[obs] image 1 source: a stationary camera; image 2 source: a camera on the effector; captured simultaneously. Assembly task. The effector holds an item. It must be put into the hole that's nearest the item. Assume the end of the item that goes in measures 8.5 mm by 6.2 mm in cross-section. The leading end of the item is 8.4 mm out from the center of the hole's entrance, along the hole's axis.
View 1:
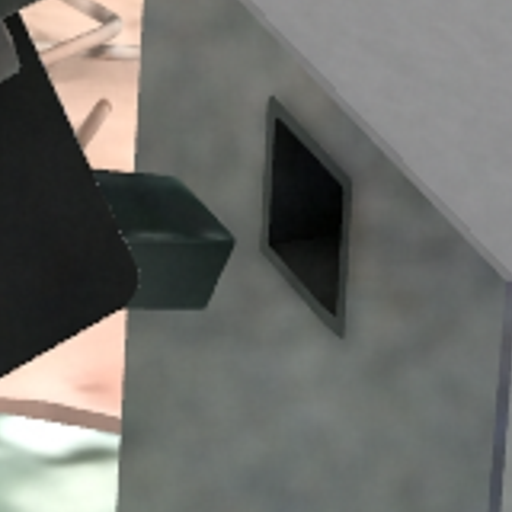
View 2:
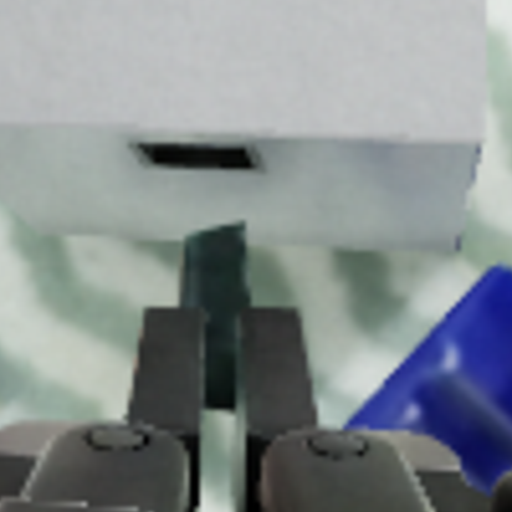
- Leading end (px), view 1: (212, 254)
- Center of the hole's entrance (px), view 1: (305, 216)
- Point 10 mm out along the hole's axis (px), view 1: (171, 235)
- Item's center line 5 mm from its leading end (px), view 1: (147, 248)
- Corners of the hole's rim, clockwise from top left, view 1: (275, 113), (345, 188), (336, 322), (267, 244)
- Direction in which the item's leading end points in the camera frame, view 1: [0.87, 0.12, 0.47]
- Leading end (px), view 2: (223, 229)
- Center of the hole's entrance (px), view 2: (197, 157)
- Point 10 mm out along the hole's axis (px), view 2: (191, 242)
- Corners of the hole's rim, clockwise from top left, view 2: (137, 143), (246, 147), (255, 169), (151, 165)
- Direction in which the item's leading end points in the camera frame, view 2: [0.06, -0.89, 0.46]
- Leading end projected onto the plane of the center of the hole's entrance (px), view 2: (228, 158)
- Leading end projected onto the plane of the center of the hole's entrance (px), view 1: (325, 239)
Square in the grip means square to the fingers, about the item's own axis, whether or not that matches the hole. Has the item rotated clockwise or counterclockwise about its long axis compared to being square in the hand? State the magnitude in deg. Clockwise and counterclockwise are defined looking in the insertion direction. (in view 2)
Clockwise, 7 degrees
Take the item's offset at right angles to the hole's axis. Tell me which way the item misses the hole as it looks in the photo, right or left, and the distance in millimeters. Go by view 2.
Right, 4 millimeters
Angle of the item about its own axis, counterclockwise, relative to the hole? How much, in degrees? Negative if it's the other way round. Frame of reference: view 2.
-15
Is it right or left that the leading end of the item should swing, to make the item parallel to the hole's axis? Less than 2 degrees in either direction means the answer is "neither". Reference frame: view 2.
neither
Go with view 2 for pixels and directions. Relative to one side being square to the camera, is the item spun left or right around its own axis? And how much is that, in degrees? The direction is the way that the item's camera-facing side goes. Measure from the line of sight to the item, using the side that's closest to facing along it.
Can't tell exactly from this view: somewhere between 18 degrees left and 14 degrees right. A closer look or another angle would help.
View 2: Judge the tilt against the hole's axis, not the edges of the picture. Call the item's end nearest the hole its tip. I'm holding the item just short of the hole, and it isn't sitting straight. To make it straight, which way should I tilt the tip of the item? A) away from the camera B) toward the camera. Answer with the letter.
B
